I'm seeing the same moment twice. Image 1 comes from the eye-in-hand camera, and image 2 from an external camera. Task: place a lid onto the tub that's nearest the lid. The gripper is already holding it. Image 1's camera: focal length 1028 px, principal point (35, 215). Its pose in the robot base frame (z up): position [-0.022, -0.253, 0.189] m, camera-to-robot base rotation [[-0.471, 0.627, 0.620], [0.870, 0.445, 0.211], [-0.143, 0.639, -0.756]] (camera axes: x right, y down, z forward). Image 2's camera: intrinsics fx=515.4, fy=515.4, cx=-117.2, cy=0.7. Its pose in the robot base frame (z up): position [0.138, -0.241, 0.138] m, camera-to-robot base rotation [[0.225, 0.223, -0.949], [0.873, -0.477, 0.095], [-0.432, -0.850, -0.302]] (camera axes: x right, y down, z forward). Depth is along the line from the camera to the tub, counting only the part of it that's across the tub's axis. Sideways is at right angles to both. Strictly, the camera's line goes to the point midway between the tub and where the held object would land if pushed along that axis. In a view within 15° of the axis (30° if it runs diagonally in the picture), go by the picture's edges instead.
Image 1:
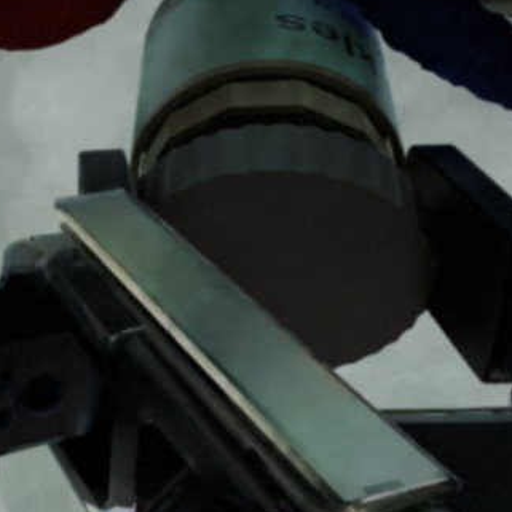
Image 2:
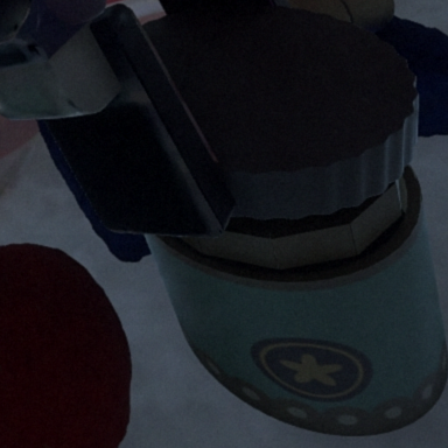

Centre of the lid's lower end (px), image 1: (268, 238)
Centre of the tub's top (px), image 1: (265, 210)
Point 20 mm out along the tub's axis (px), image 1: (268, 294)
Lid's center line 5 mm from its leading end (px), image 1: (269, 261)
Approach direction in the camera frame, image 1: [0.14, -0.64, 0.76]
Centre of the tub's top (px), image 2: (245, 146)
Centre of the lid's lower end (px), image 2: (233, 113)
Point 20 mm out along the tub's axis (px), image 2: (221, 62)
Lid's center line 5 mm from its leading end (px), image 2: (230, 93)
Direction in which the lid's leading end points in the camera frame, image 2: [0.36, 0.85, 0.37]
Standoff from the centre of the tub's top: 8 mm
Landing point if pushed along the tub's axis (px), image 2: (242, 144)
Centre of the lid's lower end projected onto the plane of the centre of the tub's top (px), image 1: (267, 208)
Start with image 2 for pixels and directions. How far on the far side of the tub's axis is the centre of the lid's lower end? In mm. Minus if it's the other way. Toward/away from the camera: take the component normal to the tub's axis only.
0
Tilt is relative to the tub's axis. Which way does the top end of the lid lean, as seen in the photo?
Right
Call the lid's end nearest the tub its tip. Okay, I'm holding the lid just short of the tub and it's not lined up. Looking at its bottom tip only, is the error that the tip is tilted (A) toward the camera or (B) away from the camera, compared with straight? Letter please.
B
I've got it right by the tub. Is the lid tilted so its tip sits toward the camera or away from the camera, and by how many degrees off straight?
Tip away from the camera, 1.7°
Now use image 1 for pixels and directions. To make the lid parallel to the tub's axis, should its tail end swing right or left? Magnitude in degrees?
Right, 0.4°
